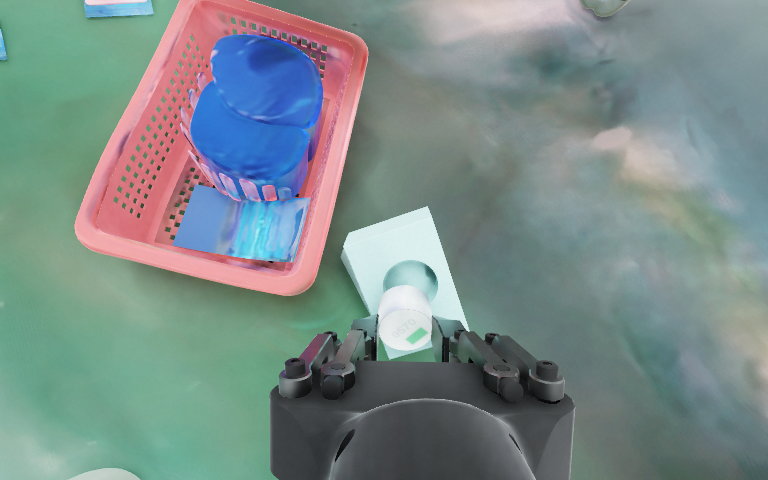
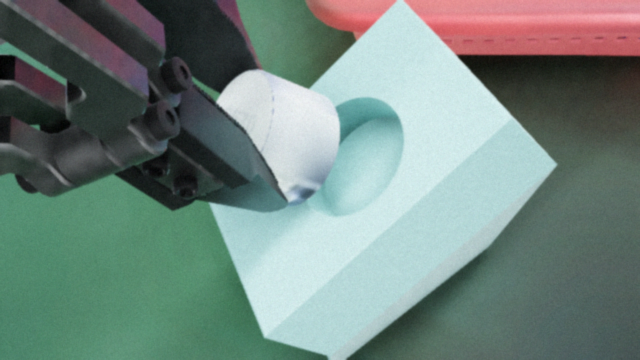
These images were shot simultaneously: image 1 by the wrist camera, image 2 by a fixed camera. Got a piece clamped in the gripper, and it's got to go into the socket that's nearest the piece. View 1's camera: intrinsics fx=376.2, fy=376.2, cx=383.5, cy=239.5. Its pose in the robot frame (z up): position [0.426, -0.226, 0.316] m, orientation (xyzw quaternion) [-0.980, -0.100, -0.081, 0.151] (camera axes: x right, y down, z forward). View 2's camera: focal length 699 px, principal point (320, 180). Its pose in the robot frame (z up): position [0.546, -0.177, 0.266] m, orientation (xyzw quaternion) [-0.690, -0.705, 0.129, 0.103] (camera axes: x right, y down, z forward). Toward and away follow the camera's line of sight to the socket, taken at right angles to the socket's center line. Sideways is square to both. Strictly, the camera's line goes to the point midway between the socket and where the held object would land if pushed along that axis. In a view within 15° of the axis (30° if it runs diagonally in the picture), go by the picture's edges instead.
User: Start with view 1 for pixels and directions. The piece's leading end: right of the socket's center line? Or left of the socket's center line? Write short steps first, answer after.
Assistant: Leading end at (404, 306), socket at (410, 286)
Gap along the axis ≈ 6.9 mm
Pushed straight in, it lands at (403, 301)
Its miss has a component of 7.6 px left
Scale that way ≈ 1.59 px/mm
Offset = 7.6 / 1.59 = 4.8 mm
Final answer: Left
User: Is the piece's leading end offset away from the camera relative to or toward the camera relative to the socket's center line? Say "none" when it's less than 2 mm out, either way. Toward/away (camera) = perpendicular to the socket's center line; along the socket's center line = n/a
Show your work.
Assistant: View 1: leading end at (404, 306), socket at (410, 286)
View 2: leading end at (300, 150), socket at (348, 155)
Let g be the gap along the axis, d the offset away from view 1's camera, and s the offset to the right in view 1
s ≈ -4.8 mm
In view 1 it looks 12.0 mm out along the axis: 0.41 g + 0.91 d + 0.02 s = 12.0
In view 2 it looks 11.7 mm out along the axis: 0.68 g + 0.4 d - 0.61 s = 11.7
Solving: g = 6.9 mm, d = 10.2 mm
Final answer: Away
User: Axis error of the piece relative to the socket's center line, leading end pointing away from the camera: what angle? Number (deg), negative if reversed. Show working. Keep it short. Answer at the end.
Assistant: If it were straight, the piece would be seen about 27° from end-on
It's seen about 39° from end-on
Its back end leans 39 - 27 = 12° away from the camera, so its leading end points toward the camera
Final answer: -12
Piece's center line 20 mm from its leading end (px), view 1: (405, 328)
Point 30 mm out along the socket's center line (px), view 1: (412, 308)
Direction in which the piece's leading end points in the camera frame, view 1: [0.02, -0.48, 0.88]
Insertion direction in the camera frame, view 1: [0.03, -0.30, 0.96]
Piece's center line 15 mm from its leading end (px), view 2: (256, 133)
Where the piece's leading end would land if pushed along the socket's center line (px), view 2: (315, 159)
